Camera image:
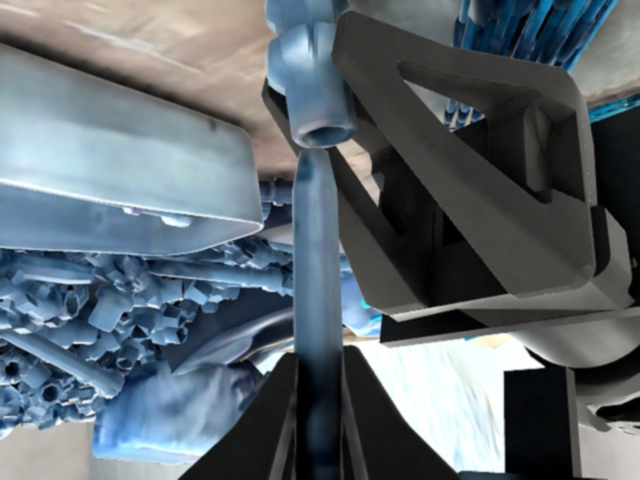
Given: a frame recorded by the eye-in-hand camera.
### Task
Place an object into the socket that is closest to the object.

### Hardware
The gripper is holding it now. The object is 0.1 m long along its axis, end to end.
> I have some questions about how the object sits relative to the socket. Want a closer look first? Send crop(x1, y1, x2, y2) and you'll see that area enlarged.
crop(190, 70, 460, 340)
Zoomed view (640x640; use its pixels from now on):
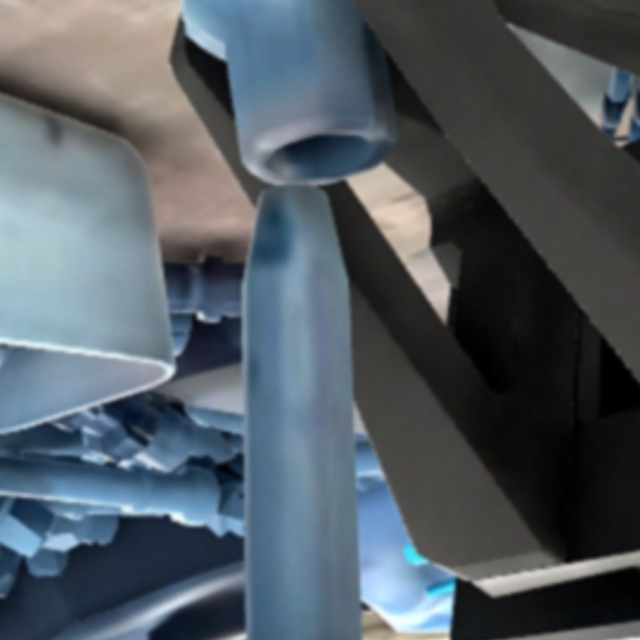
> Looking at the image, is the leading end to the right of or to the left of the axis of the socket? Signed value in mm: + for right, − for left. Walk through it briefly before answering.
Leading end at (292, 196), socket at (320, 156)
Gap along the axis ≈ 2.2 mm
Pushed straight in, it lands at (289, 175)
Its miss has a component of 33.5 px left
Scale that way ≈ 10.23 px/mm
Offset = 33.5 / 10.23 = 3.3 mm
Answer: -3.3
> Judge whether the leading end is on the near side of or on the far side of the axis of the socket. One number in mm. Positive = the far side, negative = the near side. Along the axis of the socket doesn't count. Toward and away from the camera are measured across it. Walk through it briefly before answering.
Leading end at (292, 196), socket at (320, 156)
Gap along the axis ≈ 2.2 mm
Pushed straight in, it lands at (289, 175)
Its miss has a component of 14.0 px to the far side
Scale that way ≈ 3.92 px/mm
Offset = 14.0 / 3.92 = 3.6 mm
Answer: +3.6
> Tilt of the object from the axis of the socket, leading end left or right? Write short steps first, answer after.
Leading end at (292, 196)
30 mm back along its center line: (300, 497)
If it were straight, that would be at (336, 495)
The difference has a component of 35.7 px left
At about 10.64 px/mm, that's 35.7 / 10.64 = 3.4 mm
Its tail end leans asin(3.4 / 30) = 7° that way, so its leading end points right
Answer: Right
